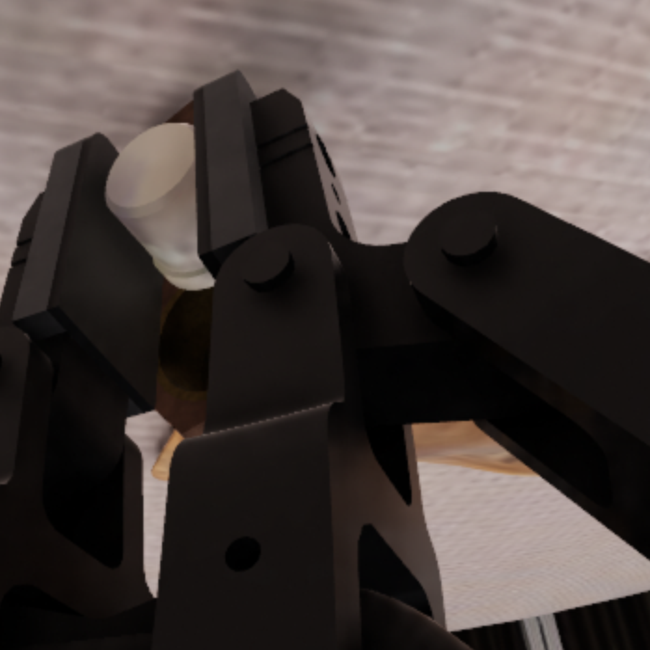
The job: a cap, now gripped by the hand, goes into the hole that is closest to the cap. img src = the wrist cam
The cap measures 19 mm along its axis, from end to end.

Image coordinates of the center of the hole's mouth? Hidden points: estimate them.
[210, 328]
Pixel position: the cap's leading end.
[211, 241]
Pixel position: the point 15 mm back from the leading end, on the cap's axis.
[163, 179]
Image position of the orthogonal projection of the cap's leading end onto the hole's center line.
[161, 296]
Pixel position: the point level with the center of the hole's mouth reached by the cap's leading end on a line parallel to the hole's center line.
[257, 277]
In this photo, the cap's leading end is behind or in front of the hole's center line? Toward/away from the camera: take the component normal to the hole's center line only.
in front
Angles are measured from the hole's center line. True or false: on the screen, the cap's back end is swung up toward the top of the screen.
True
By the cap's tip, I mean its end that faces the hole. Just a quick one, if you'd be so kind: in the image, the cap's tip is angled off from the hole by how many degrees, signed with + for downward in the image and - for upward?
+10.1°
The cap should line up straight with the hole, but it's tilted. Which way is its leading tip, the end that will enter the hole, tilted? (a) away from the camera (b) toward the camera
a
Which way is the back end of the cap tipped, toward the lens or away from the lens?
Toward the lens
